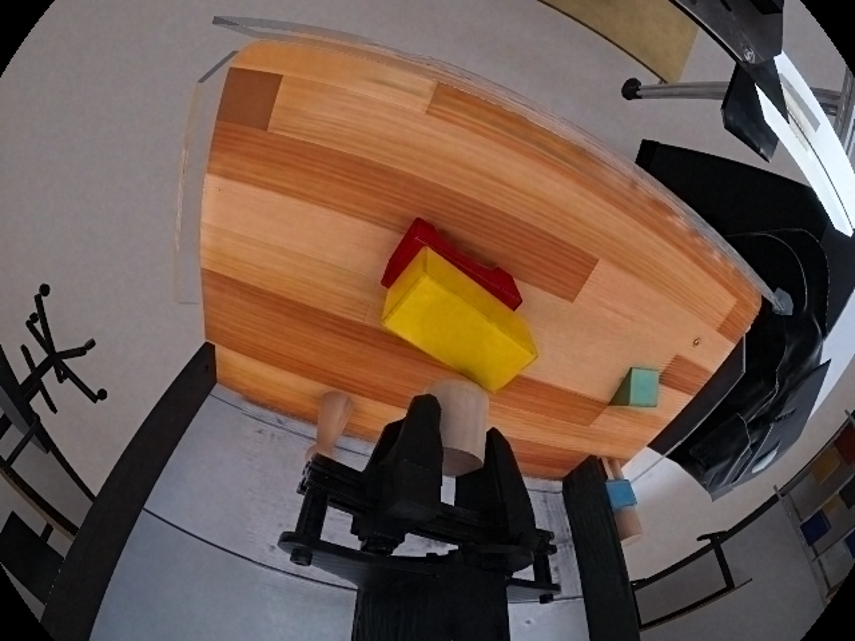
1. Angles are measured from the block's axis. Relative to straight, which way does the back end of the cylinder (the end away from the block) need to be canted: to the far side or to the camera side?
Camera side
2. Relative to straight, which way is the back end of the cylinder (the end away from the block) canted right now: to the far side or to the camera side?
Far side
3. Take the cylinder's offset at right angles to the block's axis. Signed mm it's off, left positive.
4.9 mm
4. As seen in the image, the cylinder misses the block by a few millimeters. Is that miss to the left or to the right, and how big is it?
To the left, 4.9 mm
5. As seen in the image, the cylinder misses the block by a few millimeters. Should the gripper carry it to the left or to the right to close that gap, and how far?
To the right, 4.9 mm
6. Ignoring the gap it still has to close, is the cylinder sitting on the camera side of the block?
No
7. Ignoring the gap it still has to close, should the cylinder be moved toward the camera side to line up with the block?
Yes
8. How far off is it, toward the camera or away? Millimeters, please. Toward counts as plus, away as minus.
-26.9 mm
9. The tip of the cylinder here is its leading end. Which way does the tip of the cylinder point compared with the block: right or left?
Right
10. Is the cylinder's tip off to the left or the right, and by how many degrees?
The right, 9°
